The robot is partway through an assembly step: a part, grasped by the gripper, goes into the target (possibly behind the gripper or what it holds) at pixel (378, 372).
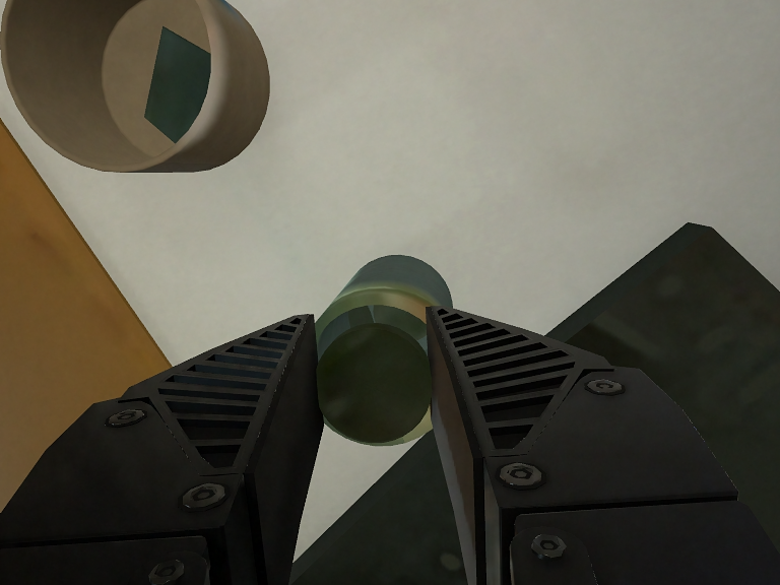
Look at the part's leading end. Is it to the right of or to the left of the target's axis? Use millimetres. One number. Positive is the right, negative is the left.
-0.1
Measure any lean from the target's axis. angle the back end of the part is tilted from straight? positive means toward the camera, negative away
+2°
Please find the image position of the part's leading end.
(376, 378)
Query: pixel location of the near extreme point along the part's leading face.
(392, 325)
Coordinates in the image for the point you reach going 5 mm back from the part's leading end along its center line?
(373, 384)
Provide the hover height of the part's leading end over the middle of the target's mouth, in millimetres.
4.4
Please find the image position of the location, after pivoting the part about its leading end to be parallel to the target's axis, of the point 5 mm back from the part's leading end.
(373, 386)
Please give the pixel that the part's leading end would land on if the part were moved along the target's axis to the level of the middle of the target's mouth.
(378, 371)
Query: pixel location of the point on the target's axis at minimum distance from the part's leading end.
(376, 379)
